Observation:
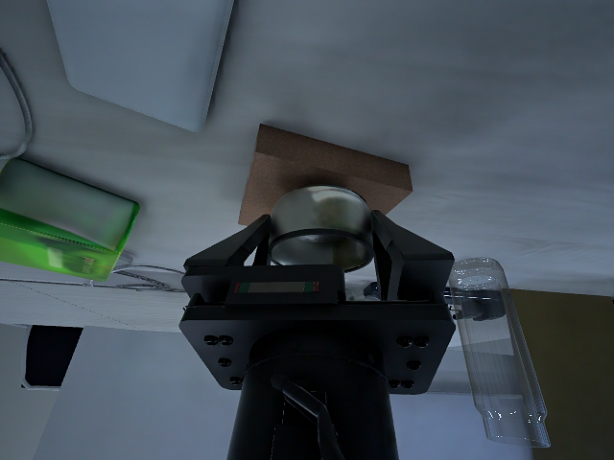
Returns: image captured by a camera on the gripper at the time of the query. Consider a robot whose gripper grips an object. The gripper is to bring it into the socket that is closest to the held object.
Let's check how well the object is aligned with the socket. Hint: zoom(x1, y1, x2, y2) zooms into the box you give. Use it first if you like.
zoom(230, 70, 420, 260)
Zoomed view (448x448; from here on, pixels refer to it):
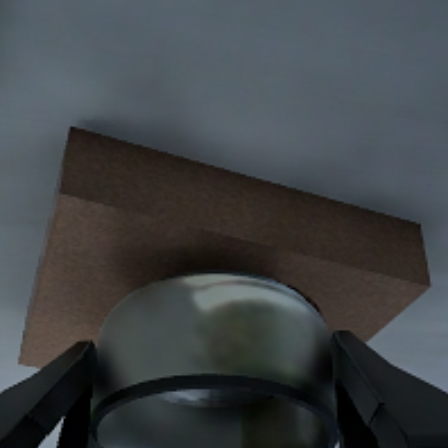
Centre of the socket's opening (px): [223, 333]
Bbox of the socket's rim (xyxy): [123, 273, 325, 379]
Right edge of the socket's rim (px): [324, 333]
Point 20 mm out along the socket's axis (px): [222, 382]
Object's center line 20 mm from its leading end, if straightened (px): [212, 387]
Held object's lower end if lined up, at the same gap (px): [223, 370]
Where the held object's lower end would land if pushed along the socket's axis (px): [214, 290]
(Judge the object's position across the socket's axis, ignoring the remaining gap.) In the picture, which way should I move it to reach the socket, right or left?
right
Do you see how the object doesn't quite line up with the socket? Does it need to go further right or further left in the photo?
It needs to go further right.
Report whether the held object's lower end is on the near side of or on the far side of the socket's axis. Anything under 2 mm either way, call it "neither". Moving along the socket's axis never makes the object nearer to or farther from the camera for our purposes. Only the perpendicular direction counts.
Near side
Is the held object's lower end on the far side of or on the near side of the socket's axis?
Near side
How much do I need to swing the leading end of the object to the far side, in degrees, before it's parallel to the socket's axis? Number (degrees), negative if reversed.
-1
